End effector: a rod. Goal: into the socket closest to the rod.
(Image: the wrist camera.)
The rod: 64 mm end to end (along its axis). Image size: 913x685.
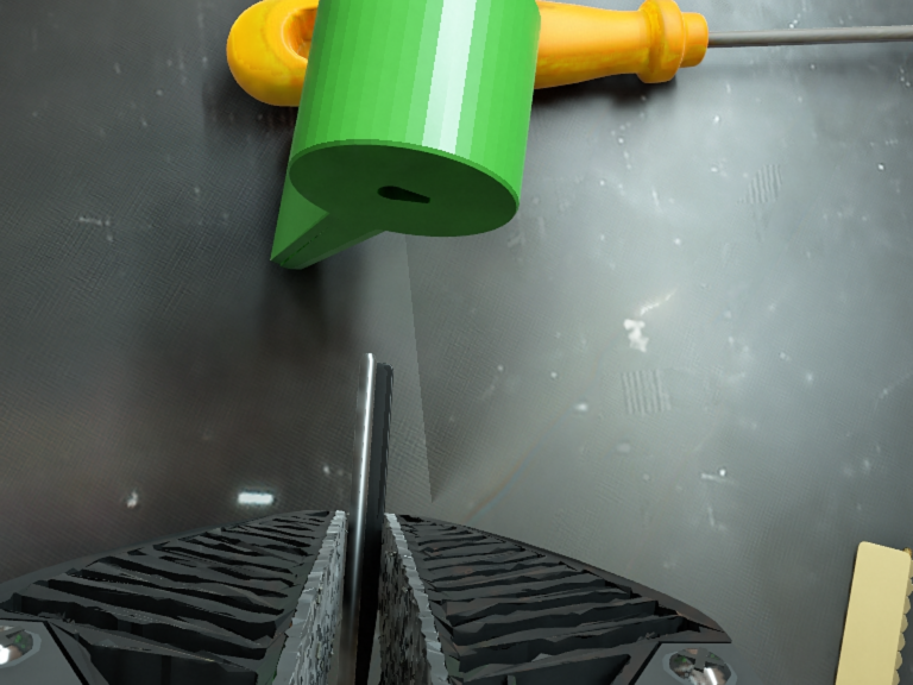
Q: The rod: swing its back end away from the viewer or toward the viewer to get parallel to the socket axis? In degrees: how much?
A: 1° away
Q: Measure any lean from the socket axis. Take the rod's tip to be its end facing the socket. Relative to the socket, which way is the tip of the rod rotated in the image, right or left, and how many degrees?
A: Left, 5 degrees
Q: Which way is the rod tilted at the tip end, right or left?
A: Left
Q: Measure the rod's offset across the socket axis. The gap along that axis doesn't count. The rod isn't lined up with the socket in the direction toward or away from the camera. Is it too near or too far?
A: Too near
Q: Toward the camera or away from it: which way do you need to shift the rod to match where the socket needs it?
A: Away
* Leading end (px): (377, 355)
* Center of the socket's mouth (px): (403, 196)
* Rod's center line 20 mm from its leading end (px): (367, 495)
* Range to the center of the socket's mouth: 13.2 cm
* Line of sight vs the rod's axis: 79°
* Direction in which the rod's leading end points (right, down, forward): [0.05, -0.98, 0.21]
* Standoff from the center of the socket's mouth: 25.5 mm
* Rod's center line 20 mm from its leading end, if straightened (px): (356, 493)
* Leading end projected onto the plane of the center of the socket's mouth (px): (402, 192)
